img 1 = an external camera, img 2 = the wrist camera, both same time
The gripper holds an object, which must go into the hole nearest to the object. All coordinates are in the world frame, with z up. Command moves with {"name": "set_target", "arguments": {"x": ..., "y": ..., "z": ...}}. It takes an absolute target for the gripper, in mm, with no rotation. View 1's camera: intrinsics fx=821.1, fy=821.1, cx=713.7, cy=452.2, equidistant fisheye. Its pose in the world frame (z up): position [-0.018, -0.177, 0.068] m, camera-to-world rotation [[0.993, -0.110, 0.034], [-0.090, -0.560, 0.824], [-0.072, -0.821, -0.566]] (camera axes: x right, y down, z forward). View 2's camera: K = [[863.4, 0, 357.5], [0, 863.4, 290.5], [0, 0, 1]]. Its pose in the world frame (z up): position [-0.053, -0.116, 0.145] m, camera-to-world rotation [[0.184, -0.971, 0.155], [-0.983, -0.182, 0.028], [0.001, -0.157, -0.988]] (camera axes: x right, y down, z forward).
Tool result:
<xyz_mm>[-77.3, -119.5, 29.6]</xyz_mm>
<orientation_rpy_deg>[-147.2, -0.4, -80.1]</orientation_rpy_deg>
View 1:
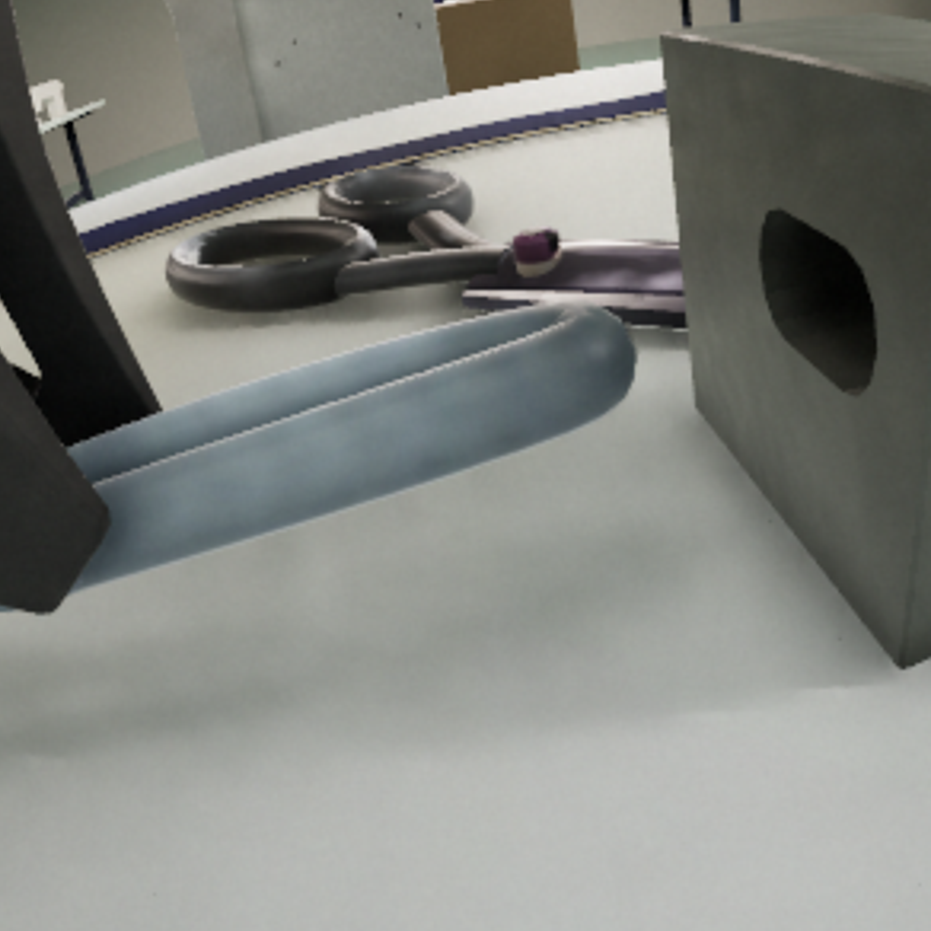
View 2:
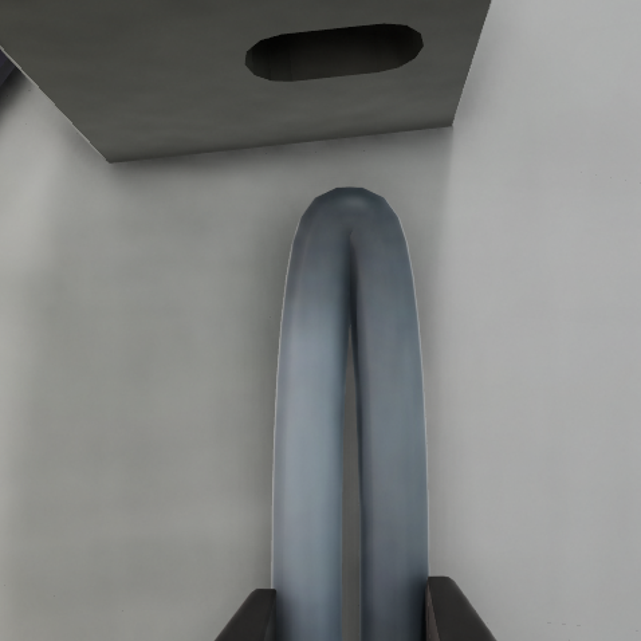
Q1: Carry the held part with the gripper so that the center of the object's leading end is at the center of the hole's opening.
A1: {"name": "set_target", "arguments": {"x": -59.6, "y": -114.1, "z": 30.2}}

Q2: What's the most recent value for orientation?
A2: [-147.2, -0.4, -80.1]
